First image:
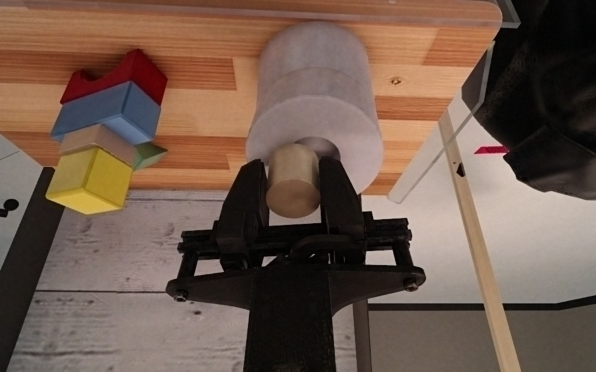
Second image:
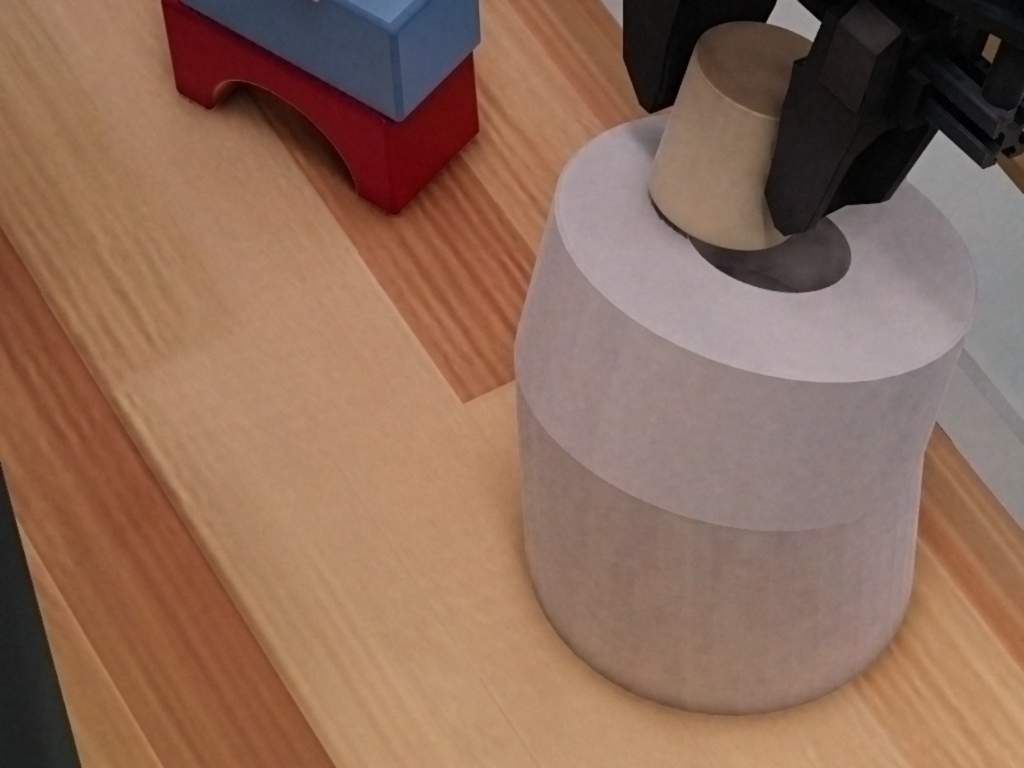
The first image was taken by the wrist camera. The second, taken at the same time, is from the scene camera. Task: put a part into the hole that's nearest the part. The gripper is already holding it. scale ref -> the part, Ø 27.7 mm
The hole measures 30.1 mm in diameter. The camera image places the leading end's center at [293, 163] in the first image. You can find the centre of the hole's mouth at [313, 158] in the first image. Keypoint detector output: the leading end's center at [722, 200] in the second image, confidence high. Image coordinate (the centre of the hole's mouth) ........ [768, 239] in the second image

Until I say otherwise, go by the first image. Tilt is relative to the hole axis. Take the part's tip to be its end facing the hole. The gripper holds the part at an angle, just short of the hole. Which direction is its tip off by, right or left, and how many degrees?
Left, 4 degrees
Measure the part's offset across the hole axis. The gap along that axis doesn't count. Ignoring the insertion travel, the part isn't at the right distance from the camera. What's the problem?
It's too far from the camera.
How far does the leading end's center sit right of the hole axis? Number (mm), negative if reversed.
-10.7
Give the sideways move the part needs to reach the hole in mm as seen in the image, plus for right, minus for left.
+10.7 mm
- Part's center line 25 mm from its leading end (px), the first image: [293, 193]
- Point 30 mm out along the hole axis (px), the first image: [311, 196]
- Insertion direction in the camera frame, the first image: [0.07, -0.67, 0.74]
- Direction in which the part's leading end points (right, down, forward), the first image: [0.00, -0.67, 0.74]
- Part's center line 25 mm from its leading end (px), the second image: [764, 90]
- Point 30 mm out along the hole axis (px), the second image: [812, 100]
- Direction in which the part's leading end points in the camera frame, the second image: [-0.25, 0.72, 0.64]
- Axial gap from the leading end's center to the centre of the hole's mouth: 1.4 mm
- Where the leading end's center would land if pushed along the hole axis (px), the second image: [720, 206]
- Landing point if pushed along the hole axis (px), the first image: [294, 161]
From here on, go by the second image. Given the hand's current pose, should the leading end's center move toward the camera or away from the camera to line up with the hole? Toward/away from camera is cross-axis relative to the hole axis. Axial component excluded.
Toward
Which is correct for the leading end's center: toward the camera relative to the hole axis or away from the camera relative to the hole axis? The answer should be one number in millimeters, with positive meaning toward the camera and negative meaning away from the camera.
-5.5
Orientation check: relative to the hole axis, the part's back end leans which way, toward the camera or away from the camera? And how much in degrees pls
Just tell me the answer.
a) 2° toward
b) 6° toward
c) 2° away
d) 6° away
a
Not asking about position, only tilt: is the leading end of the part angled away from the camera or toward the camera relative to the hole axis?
Away
